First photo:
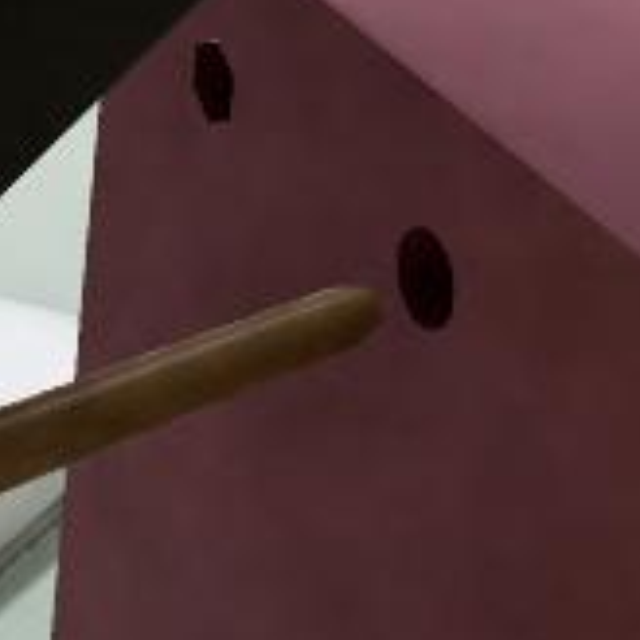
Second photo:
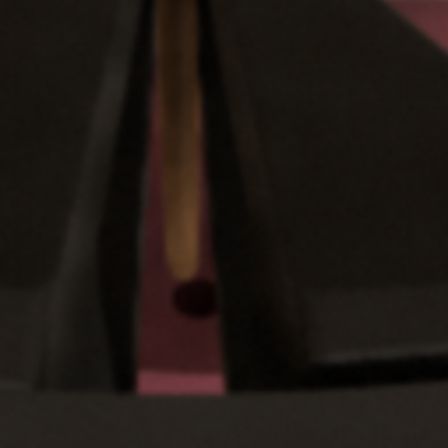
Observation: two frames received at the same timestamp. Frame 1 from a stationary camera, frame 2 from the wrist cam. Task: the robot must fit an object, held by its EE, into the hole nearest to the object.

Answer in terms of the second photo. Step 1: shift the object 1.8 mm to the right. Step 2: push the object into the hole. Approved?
No. Swing the object's tail end 10° toward the viewer, pivoting on its leading end. Then make that move, and guide it straight in.
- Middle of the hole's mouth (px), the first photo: [425, 278]
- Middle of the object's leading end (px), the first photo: [370, 306]
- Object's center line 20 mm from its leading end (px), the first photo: [66, 424]
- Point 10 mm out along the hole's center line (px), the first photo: [287, 307]
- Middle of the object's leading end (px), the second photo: [183, 274]
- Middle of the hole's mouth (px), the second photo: [198, 298]
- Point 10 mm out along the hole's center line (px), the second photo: [196, 251]
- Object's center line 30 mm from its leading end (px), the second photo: [179, 80]
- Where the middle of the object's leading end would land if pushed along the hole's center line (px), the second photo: [184, 297]
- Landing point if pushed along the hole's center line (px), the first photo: [439, 291]
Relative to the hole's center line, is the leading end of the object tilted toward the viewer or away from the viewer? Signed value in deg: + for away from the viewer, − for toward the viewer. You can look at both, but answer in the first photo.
-6
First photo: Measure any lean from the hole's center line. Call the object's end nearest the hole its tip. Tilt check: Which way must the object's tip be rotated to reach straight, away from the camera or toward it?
The tip must be rotated 6° away from the camera.
